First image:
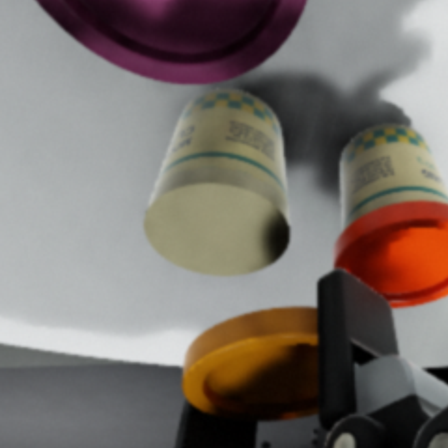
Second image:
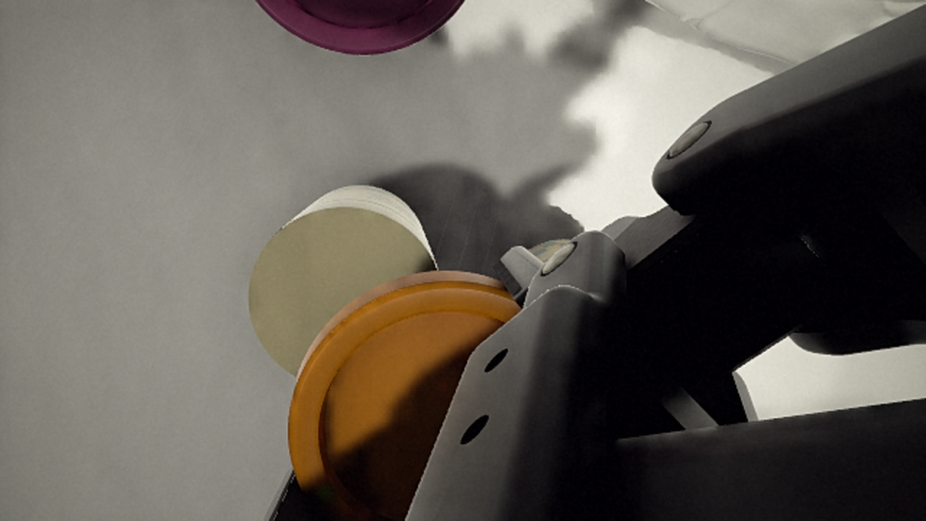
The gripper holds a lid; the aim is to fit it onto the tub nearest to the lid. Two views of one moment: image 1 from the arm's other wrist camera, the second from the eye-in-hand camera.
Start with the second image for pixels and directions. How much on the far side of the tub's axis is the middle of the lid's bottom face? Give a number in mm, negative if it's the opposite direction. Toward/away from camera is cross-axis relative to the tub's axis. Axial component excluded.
6.3
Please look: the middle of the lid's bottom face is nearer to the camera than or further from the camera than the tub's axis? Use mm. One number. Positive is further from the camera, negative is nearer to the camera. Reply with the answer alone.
6.3
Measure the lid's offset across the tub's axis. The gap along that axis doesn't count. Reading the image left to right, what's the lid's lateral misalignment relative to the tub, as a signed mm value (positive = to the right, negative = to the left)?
+19.6 mm
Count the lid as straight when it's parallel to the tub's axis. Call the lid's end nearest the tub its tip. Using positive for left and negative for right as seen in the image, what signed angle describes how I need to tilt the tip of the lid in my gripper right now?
-4°
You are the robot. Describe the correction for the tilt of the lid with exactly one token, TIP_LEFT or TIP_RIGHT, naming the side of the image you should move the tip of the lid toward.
TIP_RIGHT
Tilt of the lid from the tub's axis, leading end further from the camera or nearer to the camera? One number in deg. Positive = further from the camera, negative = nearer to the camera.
2
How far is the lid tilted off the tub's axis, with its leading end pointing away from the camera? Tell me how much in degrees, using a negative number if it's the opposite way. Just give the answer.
2
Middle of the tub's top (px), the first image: (219, 235)
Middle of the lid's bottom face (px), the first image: (284, 359)
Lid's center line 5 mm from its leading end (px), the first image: (285, 377)
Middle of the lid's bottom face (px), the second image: (441, 412)
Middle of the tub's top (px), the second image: (346, 302)
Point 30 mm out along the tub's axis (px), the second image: (333, 355)
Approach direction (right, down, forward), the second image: [-0.08, -0.26, 0.96]
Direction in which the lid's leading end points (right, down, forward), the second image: [-0.15, -0.23, 0.96]
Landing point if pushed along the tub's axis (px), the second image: (432, 333)
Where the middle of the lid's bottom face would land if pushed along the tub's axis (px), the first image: (284, 248)
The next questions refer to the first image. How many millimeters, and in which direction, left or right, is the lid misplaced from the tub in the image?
20.0 mm, right
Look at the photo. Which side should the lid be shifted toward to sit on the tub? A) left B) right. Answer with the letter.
A
